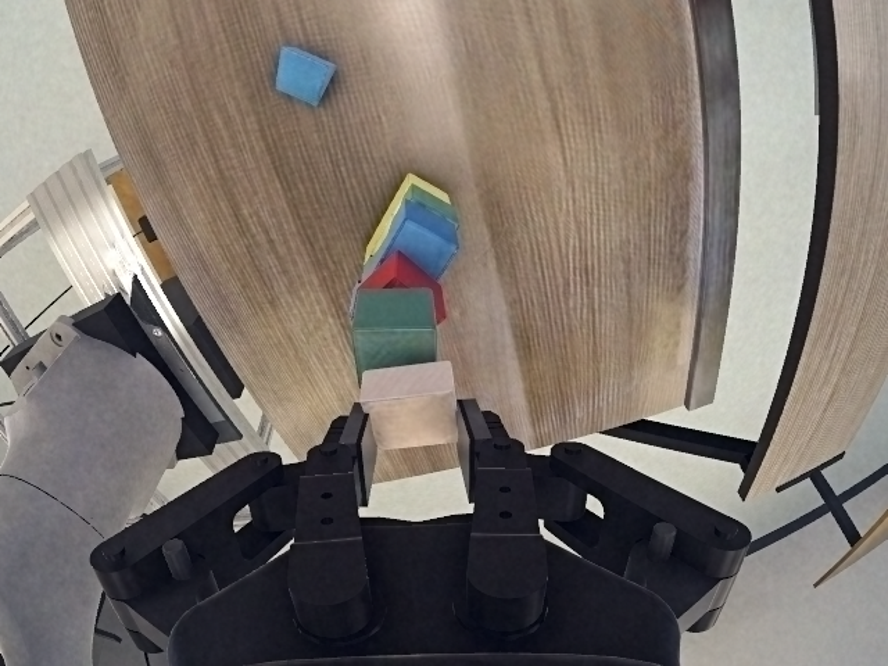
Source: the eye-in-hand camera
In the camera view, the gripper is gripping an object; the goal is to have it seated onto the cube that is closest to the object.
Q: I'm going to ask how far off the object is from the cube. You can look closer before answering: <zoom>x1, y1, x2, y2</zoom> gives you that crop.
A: <zoom>300, 250, 500, 450</zoom>
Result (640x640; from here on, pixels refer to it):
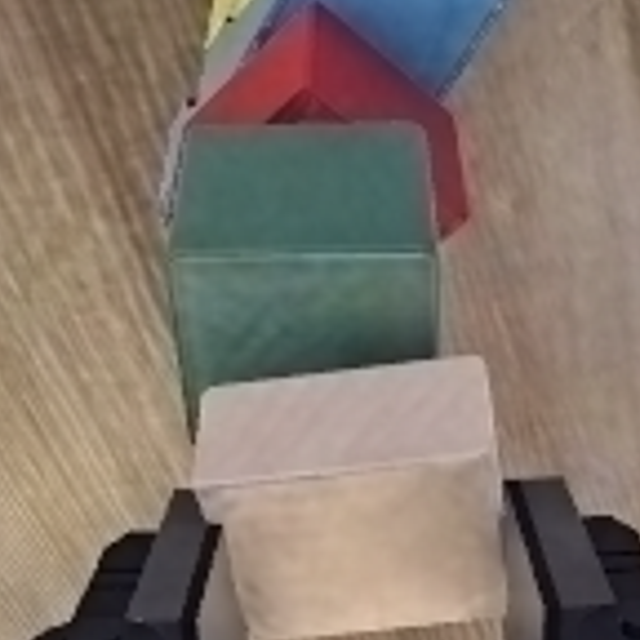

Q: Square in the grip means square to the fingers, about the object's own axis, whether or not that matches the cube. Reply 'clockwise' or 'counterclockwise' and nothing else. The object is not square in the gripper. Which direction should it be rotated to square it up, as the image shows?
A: clockwise

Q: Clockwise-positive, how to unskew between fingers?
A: +7.8°

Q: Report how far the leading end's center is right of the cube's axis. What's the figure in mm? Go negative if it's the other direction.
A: +6.0

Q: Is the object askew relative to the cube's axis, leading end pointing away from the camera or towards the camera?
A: towards

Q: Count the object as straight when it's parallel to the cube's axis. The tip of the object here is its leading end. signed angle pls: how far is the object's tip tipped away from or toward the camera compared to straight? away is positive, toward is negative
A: -6.0°

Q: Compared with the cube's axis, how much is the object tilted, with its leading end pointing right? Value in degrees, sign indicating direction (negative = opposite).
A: +0.5

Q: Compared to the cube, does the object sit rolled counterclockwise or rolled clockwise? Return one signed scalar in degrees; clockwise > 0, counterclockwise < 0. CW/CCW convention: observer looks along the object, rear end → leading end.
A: -7.9

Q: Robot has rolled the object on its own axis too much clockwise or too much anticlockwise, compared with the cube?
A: anticlockwise

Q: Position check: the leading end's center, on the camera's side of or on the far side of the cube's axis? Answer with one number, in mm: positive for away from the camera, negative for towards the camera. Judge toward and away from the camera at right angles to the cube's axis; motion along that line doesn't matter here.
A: +8.1

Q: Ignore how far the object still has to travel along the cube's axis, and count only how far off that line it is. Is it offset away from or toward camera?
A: Away

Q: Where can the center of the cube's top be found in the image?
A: (307, 359)

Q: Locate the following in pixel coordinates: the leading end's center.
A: (361, 455)

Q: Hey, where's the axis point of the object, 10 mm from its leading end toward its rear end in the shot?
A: (362, 523)

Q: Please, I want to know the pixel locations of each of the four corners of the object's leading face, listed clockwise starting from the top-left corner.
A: (198, 384), (483, 349), (508, 516), (257, 545)

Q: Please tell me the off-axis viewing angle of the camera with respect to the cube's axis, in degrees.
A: 38.7°

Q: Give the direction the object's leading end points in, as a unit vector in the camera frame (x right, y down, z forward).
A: [-0.06, -0.66, 0.75]

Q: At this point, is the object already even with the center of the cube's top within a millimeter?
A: no

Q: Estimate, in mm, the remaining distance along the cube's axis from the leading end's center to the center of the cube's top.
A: 7.5 mm

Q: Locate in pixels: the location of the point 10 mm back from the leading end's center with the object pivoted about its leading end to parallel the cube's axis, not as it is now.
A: (363, 517)

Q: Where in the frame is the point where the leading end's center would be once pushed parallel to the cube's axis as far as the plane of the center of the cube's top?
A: (360, 412)
